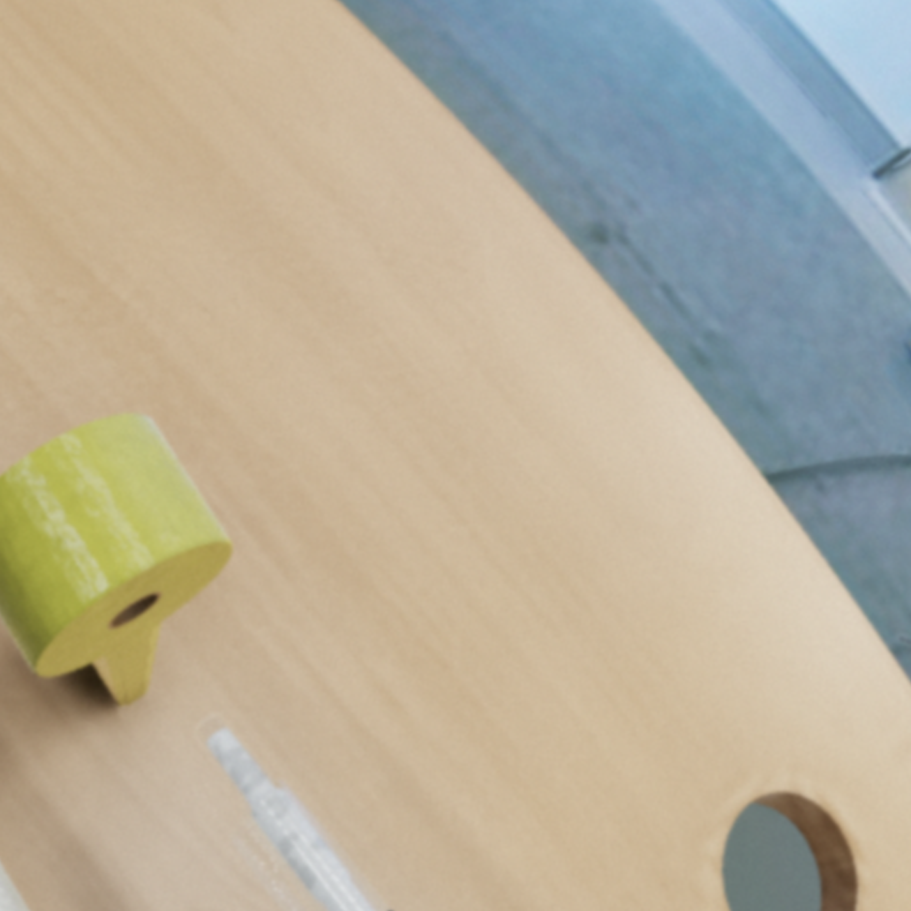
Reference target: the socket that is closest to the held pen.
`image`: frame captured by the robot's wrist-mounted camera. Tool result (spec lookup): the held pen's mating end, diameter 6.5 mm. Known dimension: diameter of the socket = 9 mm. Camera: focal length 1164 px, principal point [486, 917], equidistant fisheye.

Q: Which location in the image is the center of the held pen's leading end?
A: [206, 722]
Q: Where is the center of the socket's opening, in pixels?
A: [134, 610]
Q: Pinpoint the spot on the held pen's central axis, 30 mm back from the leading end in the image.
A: [317, 866]
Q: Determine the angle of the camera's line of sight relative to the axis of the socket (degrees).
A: 77°
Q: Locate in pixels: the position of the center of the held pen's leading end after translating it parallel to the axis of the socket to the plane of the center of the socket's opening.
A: [136, 613]
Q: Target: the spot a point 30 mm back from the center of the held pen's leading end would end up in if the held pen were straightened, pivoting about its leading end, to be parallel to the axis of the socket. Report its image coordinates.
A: [307, 876]
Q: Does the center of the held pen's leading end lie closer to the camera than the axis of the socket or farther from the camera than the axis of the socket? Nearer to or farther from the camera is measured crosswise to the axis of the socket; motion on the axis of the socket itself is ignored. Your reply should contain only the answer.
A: Farther
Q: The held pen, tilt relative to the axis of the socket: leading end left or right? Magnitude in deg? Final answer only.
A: Left, 4°
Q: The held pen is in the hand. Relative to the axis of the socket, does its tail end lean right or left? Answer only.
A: Right
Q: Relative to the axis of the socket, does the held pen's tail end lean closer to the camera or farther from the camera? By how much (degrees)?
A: Closer, 12°
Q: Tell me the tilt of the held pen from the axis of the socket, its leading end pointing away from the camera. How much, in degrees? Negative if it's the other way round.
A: 12
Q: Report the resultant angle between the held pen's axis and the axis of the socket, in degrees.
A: 13°
